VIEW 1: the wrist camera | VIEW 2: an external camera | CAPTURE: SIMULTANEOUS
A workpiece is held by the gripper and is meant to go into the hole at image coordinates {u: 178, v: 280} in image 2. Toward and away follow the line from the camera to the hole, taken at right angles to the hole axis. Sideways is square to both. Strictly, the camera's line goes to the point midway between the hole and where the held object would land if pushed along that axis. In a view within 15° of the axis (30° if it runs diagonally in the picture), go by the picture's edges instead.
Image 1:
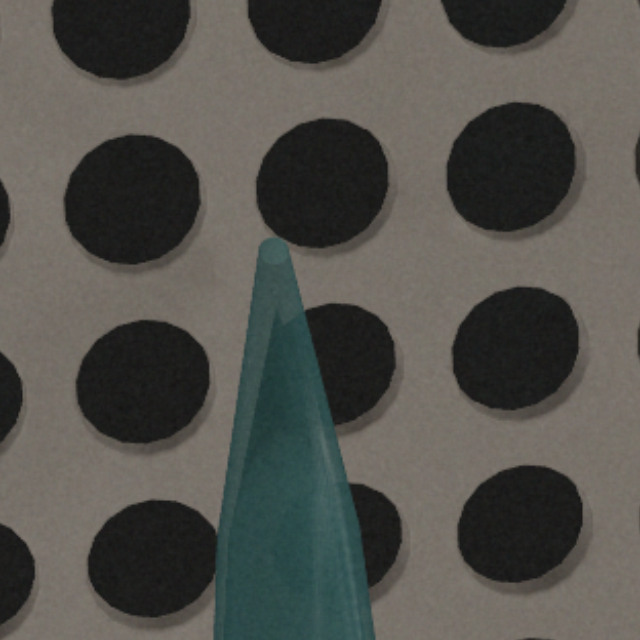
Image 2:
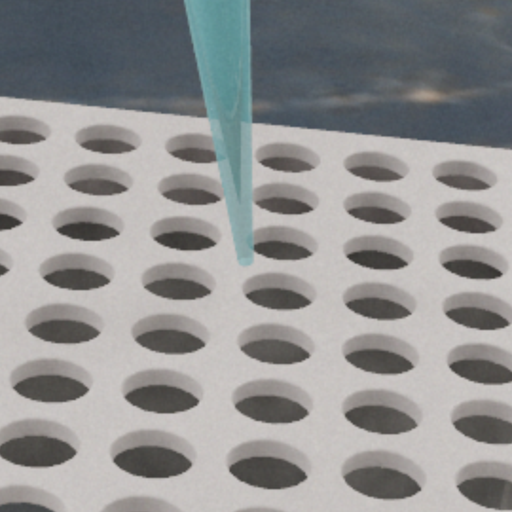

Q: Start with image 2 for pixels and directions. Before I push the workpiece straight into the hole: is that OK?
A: No. Tilt the workpiece's back end 9 deg right and 8 deg away from the camera, pivoting on its leading end. Shift the workpiece 0.68 cm left and 0.22 cm away from the camera. Then push it straight in.
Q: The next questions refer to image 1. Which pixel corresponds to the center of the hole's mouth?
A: (135, 205)
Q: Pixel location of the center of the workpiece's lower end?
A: (273, 250)
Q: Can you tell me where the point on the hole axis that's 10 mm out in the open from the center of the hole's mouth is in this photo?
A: (159, 251)
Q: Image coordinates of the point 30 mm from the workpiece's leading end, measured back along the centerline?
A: (288, 526)
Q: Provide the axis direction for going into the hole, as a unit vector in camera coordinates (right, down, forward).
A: [-0.08, -0.23, 0.97]
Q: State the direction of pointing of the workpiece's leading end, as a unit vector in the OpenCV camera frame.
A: [0.07, -0.37, 0.93]
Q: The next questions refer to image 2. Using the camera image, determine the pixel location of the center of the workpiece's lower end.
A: (245, 261)
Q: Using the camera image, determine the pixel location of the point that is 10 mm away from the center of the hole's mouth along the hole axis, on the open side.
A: (184, 194)
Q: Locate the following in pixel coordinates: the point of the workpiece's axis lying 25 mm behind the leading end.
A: (222, 46)
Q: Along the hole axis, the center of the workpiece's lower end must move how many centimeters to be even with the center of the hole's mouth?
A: 0.41 cm
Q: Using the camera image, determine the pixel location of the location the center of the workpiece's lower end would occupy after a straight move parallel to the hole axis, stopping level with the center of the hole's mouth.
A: (242, 296)
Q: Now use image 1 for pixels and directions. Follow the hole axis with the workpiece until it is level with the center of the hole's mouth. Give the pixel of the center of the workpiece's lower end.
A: (260, 231)
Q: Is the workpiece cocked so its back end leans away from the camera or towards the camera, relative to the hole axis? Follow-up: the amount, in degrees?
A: away, 3 deg
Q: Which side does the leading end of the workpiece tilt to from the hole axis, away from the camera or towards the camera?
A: towards
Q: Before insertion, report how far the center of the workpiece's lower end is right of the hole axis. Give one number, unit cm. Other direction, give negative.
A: +0.51
